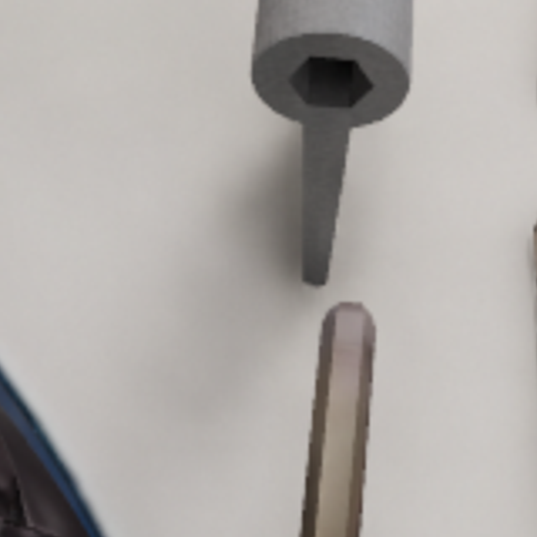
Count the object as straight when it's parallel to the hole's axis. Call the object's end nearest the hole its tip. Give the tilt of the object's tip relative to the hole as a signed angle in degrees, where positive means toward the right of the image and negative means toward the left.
+2°
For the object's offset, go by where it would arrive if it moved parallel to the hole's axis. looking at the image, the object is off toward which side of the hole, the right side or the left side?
the right side
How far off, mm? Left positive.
-4.4 mm
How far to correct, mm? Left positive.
4.4 mm
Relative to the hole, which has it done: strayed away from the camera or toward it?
away
